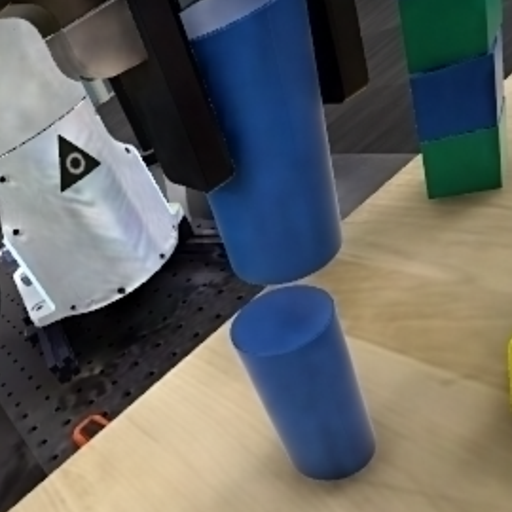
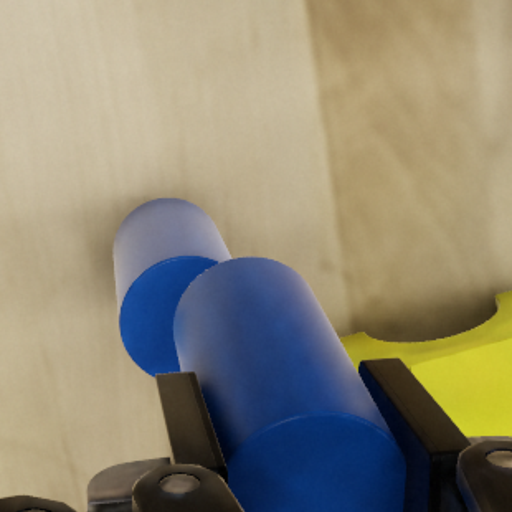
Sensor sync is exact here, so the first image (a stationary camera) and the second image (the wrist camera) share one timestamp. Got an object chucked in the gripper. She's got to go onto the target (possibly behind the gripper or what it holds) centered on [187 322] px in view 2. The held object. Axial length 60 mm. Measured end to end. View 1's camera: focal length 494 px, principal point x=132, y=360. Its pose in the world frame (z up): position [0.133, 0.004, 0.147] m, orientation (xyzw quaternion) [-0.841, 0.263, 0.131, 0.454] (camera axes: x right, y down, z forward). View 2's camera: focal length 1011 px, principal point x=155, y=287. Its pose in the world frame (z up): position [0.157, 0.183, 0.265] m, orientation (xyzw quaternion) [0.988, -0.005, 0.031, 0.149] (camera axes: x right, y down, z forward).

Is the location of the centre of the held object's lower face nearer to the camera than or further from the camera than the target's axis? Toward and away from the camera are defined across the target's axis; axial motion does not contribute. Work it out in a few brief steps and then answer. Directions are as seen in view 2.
View 2: leading end at x=245, y=323, target at x=187, y=322
View 1: leading end at x=284, y=249, target at x=279, y=317
Let g be the gap along the axis, d the offset away from view 2's camera, and s the offset to the right in view 2
s ≈ 11.3 mm
In view 2 it looks 3.4 mm out along the axis: 0.34 g + 0.94 d - 0.07 s = 3.4
In view 1 it looks 16.6 mm out along the axis: 0.8 g - 0.45 d + 0.4 s = 16.6
Solving: g = 14.6 mm, d = -0.8 mm
Answer: Nearer

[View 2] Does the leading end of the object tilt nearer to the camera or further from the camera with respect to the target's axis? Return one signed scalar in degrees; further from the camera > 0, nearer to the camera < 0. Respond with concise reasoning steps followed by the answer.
If it were straight, the object would be seen about 21° from end-on
It's seen about 28° from end-on
Its rear end leans 28 - 21 = 7° further from the camera, so its leading end points nearer to the camera
Answer: -7

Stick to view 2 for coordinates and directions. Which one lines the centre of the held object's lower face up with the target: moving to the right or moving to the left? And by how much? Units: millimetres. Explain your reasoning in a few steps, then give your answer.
Leading end at x=245, y=323, target at x=187, y=322
Gap along the axis ≈ 14.7 mm
Pushed straight on, it lands at x=235, y=301
Its miss has a component of 52.6 px to the right
Scale that way ≈ 4.67 px/mm
Offset = 52.6 / 4.67 = 11.3 mm
Answer: Left, 11.3 mm

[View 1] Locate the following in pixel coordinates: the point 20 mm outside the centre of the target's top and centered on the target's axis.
x=256, y=259

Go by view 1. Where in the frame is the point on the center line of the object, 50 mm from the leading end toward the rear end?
x=235, y=57

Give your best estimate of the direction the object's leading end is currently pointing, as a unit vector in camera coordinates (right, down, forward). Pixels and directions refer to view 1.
[0.40, 0.65, 0.64]

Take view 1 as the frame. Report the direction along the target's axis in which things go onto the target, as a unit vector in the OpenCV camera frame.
[0.46, 0.69, 0.55]

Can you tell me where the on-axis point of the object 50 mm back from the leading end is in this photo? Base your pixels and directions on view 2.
x=298, y=463

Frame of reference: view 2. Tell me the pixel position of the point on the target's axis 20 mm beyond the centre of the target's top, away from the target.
x=197, y=355

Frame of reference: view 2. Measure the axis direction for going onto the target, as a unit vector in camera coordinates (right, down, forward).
[-0.06, -0.29, 0.95]

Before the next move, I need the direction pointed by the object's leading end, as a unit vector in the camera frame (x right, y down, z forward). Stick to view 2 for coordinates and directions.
[-0.08, -0.40, 0.91]

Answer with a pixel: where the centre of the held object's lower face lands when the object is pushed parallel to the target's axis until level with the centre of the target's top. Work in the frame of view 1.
x=299, y=291
